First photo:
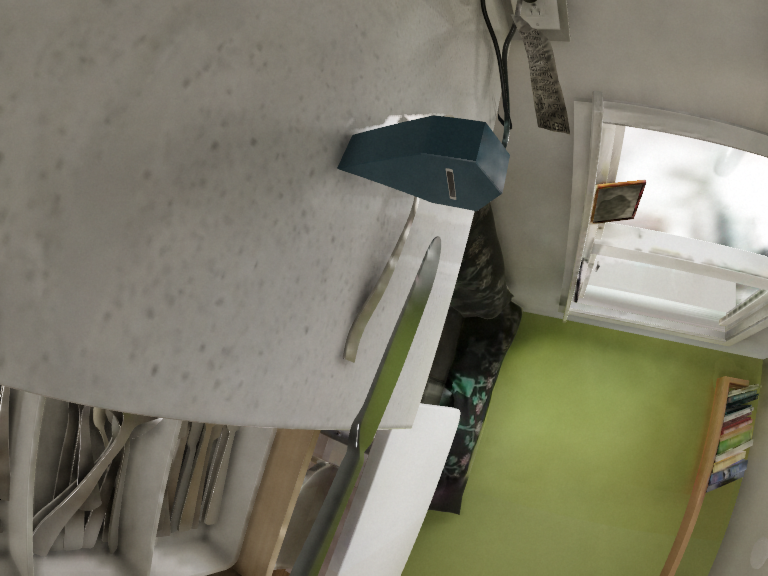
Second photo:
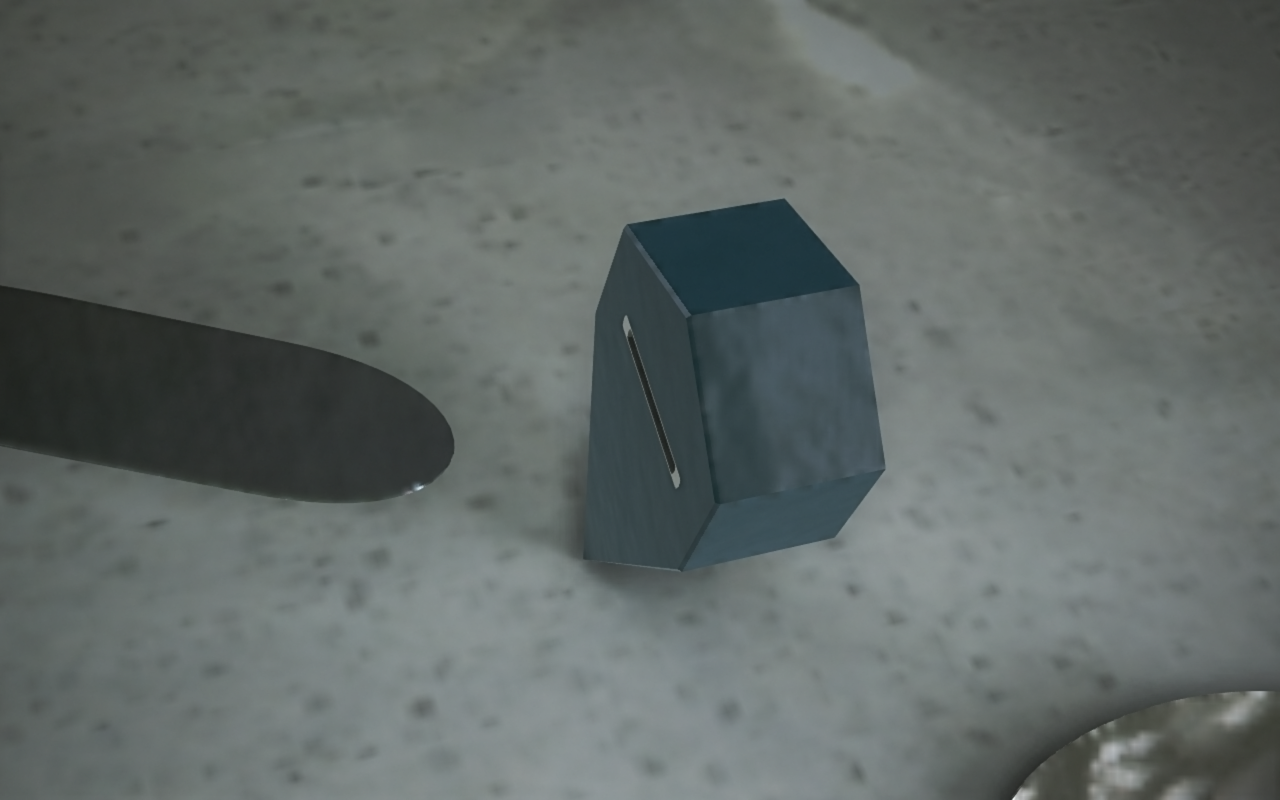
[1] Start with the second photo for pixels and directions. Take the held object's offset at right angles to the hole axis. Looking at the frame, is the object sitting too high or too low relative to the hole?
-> Too low

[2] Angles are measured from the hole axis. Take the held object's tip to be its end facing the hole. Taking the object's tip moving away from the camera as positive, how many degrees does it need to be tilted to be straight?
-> 8°

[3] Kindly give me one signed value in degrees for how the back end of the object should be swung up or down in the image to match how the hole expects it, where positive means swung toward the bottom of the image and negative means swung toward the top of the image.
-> +23°

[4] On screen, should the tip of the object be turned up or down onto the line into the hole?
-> up

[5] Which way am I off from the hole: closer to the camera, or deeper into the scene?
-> Closer to the camera.
